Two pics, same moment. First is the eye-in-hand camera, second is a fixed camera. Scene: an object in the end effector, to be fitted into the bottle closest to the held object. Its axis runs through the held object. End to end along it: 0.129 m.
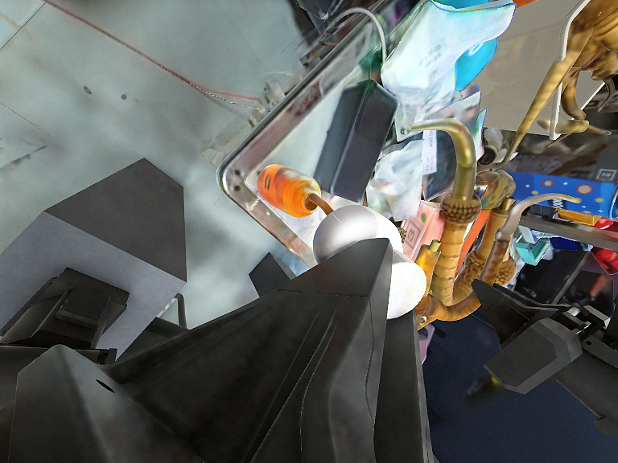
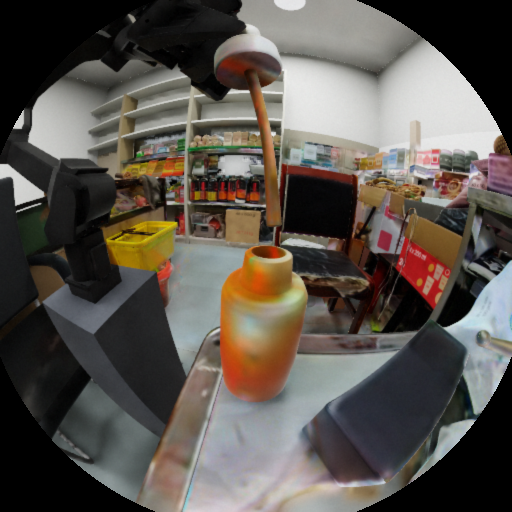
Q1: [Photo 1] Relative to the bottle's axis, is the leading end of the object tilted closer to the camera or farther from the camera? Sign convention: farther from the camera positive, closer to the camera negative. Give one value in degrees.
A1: +14
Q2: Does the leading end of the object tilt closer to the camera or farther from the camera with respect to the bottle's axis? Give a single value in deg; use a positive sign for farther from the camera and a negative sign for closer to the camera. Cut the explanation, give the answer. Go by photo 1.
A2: +14
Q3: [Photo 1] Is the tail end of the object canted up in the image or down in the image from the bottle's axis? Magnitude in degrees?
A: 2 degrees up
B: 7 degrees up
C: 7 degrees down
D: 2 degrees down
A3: C
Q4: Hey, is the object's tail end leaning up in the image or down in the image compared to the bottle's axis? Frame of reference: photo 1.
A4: Down
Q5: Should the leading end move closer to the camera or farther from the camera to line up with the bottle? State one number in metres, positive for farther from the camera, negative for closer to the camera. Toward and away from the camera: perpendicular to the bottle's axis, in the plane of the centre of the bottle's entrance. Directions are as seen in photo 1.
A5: +0.007
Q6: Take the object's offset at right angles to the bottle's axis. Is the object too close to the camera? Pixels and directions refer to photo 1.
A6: Yes.
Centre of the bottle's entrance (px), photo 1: (311, 201)
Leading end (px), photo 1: (312, 196)
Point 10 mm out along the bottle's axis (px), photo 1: (317, 204)
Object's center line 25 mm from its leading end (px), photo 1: (319, 204)
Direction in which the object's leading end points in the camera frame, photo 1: [-0.20, -0.36, 0.91]
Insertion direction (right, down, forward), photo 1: [-0.46, -0.34, 0.82]
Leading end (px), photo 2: (274, 227)
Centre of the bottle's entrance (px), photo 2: (268, 251)
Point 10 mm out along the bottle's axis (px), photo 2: (271, 229)
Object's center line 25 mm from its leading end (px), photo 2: (268, 173)
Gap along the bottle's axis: 0.009 m
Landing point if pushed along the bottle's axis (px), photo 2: (272, 245)
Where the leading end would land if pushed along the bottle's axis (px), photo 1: (307, 194)
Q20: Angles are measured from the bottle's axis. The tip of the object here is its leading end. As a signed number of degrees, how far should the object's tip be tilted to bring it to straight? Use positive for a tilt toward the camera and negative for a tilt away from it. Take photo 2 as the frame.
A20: -11°
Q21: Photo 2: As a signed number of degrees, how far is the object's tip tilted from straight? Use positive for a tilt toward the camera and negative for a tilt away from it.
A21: +11°
